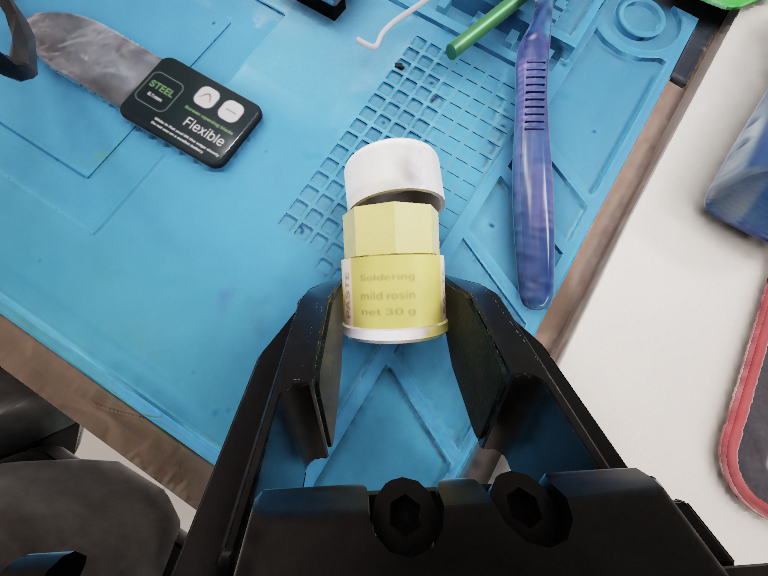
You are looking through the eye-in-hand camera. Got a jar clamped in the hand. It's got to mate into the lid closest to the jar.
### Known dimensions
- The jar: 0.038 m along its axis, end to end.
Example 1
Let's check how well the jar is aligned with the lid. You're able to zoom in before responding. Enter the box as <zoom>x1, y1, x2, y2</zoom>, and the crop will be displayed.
<zoom>240, 100, 510, 370</zoom>
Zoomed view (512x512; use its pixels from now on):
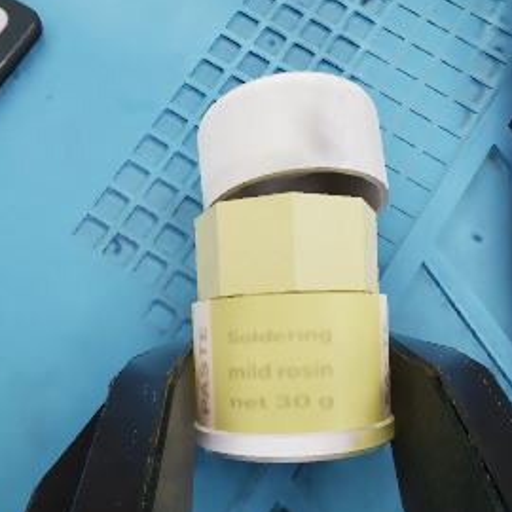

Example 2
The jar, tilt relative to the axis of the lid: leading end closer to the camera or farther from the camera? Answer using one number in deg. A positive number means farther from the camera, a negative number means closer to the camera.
-11.0

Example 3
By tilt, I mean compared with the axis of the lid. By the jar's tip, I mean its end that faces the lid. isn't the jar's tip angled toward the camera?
yes

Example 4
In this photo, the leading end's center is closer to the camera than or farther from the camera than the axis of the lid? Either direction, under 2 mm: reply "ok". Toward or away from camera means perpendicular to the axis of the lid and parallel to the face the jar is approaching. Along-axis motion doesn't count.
Closer

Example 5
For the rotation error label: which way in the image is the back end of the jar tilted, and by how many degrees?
Left, 4.7°

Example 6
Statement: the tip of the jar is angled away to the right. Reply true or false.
true

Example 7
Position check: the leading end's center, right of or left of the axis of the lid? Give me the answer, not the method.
Left

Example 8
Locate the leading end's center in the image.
(285, 216)

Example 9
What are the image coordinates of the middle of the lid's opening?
(296, 214)

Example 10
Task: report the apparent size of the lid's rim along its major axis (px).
172

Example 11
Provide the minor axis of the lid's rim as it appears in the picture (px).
71

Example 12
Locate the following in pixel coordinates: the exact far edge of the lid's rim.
(299, 244)

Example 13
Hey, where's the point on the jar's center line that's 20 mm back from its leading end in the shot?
(290, 334)

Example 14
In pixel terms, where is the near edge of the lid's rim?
(292, 172)

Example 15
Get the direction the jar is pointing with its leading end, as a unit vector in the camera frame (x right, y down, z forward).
[-0.04, -1.00, -0.04]

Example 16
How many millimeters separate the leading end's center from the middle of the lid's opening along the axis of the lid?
4.4 mm

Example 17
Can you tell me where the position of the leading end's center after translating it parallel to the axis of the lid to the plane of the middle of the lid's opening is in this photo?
(282, 191)
